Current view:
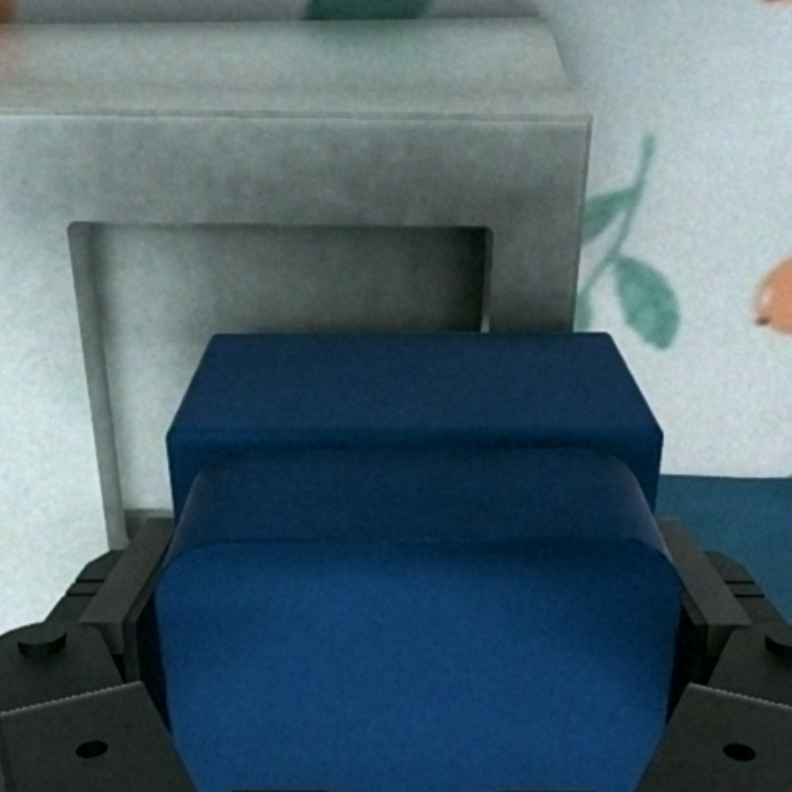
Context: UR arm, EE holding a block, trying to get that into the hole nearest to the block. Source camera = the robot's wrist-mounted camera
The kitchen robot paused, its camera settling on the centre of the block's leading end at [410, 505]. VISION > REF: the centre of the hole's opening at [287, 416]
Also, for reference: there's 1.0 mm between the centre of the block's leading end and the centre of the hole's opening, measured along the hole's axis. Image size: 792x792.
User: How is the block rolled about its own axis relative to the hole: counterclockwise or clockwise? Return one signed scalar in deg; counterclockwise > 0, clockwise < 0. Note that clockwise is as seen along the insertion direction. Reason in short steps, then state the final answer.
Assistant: Across its leading end, its midline runs from [224, 506] to [596, 504]
Matched to the hole, that would run from [224, 503] to [595, 507]
So it's rolled about 1° counterclockwise
Answer: 1

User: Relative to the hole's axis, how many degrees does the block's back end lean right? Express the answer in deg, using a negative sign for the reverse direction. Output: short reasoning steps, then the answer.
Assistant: Leading end at [410, 505]
50 mm back along its center line: [416, 700]
If it were straight, that would be at [416, 706]
The difference has a component of 1.4 px left
At about 7.88 px/mm, that's 1.4 / 7.88 = 0.2 mm
Its back end leans asin(0.2 / 50) = 0° that way
Answer: 0

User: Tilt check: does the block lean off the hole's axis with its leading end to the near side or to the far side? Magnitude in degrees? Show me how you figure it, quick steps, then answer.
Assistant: If it were straight, the block would be seen about 31° from end-on
It's seen about 29° from end-on
Its back end leans 31 - 29 = 2° to the near side, so its leading end points to the far side
Answer: 2° to the far side

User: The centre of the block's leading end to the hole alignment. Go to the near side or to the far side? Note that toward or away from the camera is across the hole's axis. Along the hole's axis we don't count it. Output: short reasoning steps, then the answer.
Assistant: Leading end at [410, 505], hole at [287, 416]
Gap along the axis ≈ 1.0 mm
Pushed straight in, it lands at [410, 502]
Its miss has a component of 76.2 px to the far side
Scale that way ≈ 5.28 px/mm
Offset = 76.2 / 5.28 = 14.4 mm
Answer: near side

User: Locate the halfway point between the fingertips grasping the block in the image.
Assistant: [413, 582]

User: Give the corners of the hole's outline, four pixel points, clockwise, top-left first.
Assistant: [65, 221], [494, 226], [474, 581], [112, 578]

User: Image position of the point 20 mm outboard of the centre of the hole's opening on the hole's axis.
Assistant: [275, 475]

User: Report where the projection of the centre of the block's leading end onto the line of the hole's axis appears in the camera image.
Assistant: [287, 419]

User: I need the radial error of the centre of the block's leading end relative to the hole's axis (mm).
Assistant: 25.9
